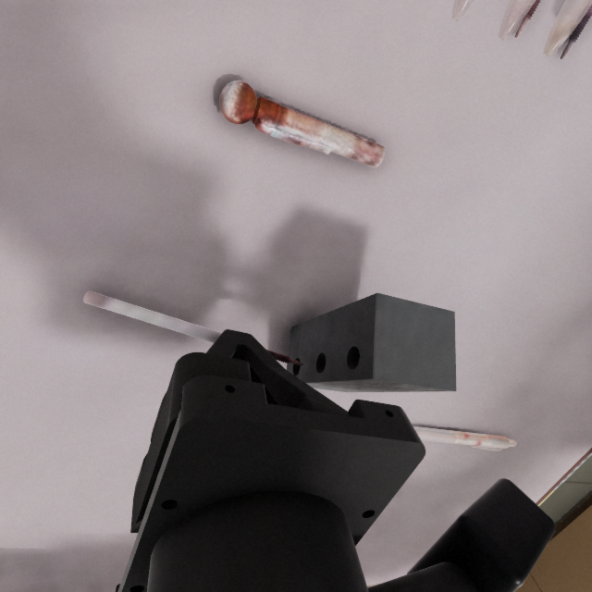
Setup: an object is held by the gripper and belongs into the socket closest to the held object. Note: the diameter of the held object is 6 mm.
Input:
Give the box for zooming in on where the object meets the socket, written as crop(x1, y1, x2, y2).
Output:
crop(250, 320, 350, 420)
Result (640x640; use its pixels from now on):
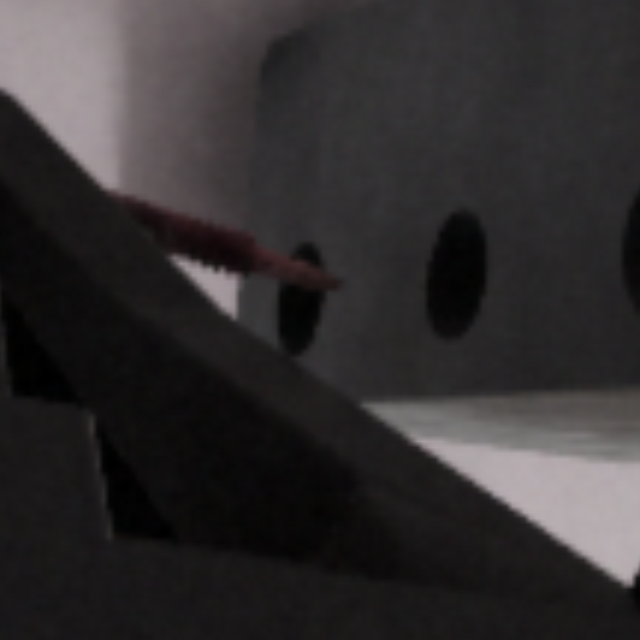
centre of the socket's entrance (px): [456, 275]
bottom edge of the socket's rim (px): [446, 342]
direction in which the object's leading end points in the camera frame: [0.93, 0.32, 0.18]
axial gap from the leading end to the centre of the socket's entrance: 7.1 mm
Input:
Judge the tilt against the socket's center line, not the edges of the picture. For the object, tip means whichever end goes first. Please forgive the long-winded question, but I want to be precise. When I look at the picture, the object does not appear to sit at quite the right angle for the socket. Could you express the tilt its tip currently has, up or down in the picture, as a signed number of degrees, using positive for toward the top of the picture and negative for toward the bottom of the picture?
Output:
-8.5°
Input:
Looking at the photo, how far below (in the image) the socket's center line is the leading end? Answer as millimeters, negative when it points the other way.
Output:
2.3
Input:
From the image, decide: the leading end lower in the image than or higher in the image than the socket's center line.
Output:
lower
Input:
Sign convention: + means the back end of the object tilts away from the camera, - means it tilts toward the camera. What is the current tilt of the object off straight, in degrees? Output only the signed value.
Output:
+9.6
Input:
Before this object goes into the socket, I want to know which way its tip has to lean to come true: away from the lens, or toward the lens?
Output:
Away from the lens
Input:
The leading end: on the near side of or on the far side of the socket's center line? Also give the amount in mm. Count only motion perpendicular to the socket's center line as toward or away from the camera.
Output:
far side, 5.9 mm
